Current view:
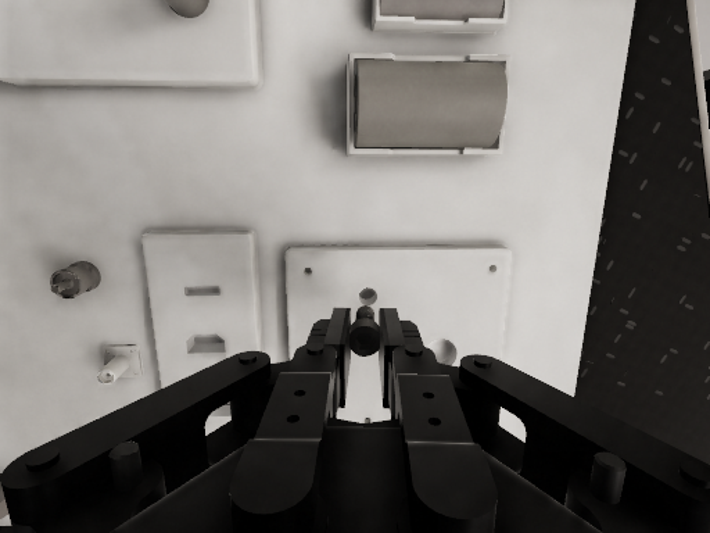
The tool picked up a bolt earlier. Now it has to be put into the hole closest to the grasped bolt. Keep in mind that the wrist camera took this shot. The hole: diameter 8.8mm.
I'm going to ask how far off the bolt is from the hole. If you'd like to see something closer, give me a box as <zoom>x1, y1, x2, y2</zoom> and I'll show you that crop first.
<zoom>280, 250, 420, 390</zoom>
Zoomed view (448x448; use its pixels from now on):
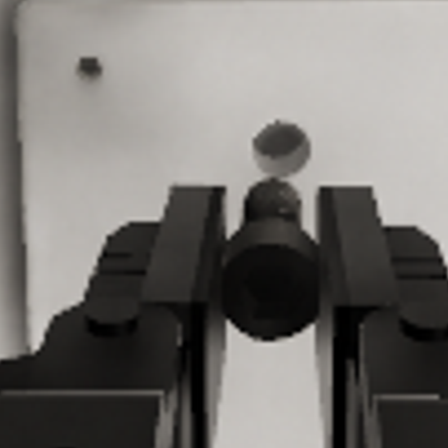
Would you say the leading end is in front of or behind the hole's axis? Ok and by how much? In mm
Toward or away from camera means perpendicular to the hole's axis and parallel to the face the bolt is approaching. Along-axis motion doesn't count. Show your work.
Leading end at [272, 205], hole at [281, 150]
Gap along the axis ≈ 18.9 mm
Pushed straight in, it lands at [262, 160]
Its miss has a component of 5.8 px away from the viewer
Scale that way ≈ 6.16 px/mm
Offset = 5.8 / 6.16 = 0.9 mm
Answer: 0.9 mm behind
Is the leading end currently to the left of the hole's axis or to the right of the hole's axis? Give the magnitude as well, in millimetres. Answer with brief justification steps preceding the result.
Leading end at [272, 205], hole at [281, 150]
Gap along the axis ≈ 18.9 mm
Pushed straight in, it lands at [262, 160]
Its miss has a component of 20.6 px to the left
Scale that way ≈ 6.52 px/mm
Offset = 20.6 / 6.52 = 3.2 mm
Answer: 3.2 mm left
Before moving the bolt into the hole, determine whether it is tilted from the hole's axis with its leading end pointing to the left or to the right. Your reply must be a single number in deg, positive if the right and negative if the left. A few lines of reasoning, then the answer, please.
Leading end at [272, 205]
20 mm back along its center line: [271, 264]
If it were straight, that would be at [285, 263]
The difference has a component of 13.9 px to the left
At about 8.06 px/mm, that's 13.9 / 8.06 = 1.7 mm
Its tail end leans asin(1.7 / 20) = 5° that way, so its leading end points to the right
Answer: 5
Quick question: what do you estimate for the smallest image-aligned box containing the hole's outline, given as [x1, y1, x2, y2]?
[252, 122, 309, 177]
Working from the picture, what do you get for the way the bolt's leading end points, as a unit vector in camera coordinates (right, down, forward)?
[0.03, -0.25, 0.97]
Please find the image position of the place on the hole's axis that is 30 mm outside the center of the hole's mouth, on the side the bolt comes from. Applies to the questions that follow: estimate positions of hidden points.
[301, 223]
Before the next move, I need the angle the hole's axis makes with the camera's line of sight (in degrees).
19
